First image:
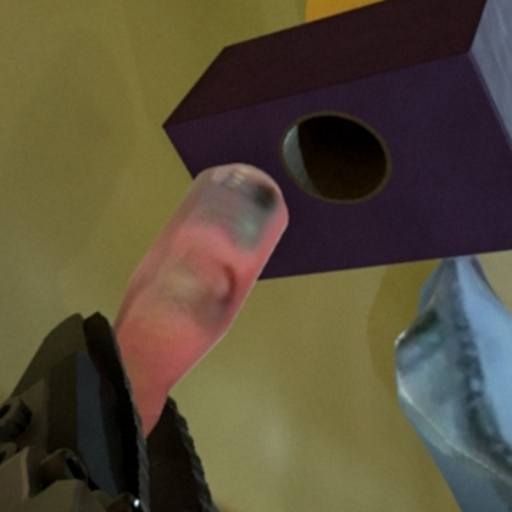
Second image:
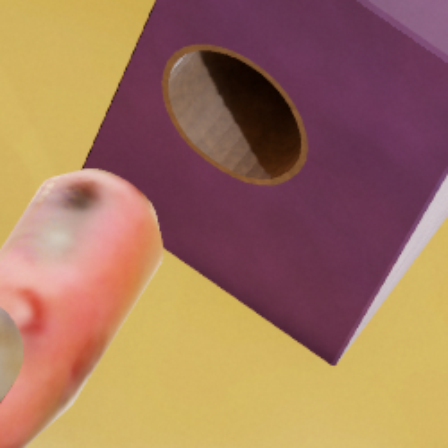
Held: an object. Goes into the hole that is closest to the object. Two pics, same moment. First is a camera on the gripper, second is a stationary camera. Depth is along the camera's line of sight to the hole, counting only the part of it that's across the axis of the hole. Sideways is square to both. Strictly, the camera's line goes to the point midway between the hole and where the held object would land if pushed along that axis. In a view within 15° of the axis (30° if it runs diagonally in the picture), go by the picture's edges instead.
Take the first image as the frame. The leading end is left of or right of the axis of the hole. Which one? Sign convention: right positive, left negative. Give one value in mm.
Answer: -13.7
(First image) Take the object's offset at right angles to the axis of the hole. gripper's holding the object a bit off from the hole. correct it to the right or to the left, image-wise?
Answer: to the right
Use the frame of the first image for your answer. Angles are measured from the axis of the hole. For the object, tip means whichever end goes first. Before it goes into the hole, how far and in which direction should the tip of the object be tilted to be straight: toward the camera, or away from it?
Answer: 9° away from the camera
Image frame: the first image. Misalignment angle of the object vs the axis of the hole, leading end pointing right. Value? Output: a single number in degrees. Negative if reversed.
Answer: 1
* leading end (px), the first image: (250, 187)
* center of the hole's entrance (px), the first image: (334, 159)
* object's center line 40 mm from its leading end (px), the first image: (158, 335)
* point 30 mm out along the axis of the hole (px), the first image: (292, 246)
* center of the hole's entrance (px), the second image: (234, 116)
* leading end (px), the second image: (116, 201)
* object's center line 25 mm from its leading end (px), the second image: (35, 326)
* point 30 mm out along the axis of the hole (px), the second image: (130, 242)
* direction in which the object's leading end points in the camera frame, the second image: [0.46, -0.74, 0.49]
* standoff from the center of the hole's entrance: 17.1 mm
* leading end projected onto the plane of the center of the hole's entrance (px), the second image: (175, 131)
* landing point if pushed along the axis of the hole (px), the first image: (276, 142)
